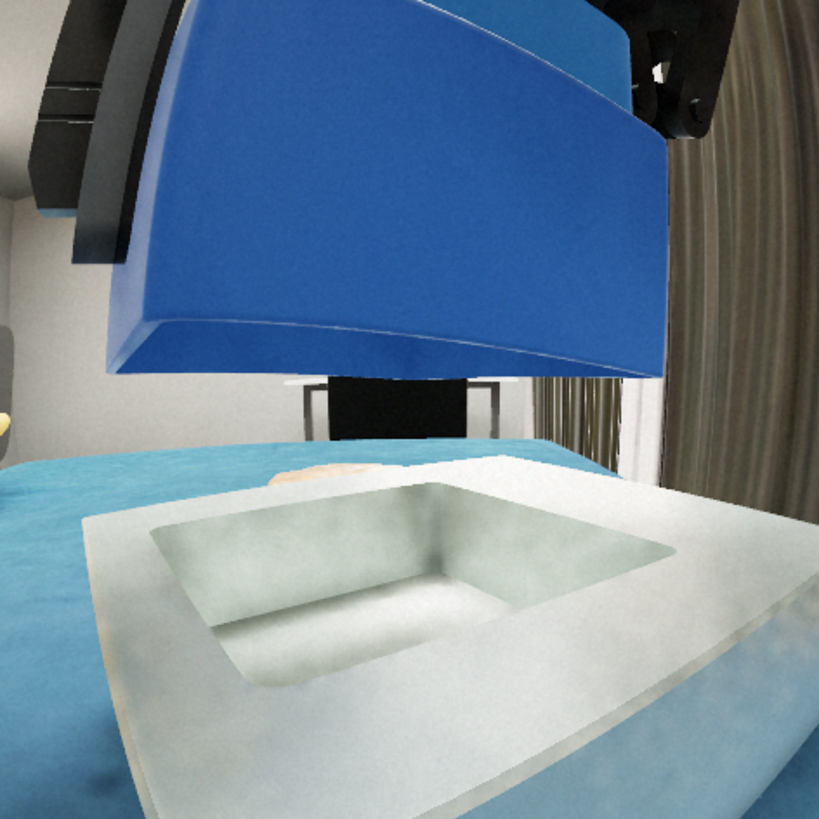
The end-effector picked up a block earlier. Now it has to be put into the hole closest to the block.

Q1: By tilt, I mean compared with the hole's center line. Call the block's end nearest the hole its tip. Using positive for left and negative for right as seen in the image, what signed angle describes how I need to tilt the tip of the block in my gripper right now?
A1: -3°
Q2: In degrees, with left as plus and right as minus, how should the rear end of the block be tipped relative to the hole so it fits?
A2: +3°
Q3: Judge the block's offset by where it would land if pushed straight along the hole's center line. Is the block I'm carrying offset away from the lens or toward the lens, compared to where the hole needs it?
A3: It's offset toward the lens.
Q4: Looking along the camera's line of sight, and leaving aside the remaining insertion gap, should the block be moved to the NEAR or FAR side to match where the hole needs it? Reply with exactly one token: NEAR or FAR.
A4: FAR
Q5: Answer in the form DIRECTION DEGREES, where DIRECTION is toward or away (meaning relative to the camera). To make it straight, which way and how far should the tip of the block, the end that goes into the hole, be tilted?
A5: away 4
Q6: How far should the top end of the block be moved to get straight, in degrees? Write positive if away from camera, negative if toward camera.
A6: -4°
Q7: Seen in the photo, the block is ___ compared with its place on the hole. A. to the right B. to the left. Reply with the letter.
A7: B
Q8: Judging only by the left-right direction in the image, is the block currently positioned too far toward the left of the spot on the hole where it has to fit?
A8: Yes
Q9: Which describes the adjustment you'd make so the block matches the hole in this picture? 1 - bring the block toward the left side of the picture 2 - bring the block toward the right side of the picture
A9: 2
